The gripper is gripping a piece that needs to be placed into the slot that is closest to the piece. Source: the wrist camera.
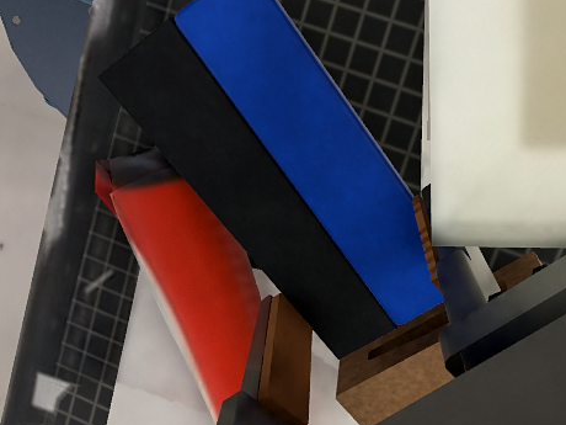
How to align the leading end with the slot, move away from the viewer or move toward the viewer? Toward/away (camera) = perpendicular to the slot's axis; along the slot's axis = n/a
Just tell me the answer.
Away

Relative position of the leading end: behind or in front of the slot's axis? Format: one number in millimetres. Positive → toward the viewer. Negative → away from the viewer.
+2.0

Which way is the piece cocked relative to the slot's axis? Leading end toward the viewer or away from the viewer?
Toward

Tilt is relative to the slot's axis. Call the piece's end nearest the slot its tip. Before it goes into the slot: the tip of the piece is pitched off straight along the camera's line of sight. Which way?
Toward the lens

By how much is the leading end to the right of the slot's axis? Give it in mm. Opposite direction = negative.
-7.4

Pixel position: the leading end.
x=403, y=323

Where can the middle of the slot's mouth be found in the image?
x=434, y=322

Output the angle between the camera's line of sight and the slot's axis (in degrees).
58 degrees

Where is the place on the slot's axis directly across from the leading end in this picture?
x=421, y=305

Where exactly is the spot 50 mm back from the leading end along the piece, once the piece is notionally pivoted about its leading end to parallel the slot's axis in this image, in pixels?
x=296, y=188

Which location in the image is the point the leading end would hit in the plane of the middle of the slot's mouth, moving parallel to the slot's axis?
x=417, y=341

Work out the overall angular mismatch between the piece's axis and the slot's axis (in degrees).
5 degrees
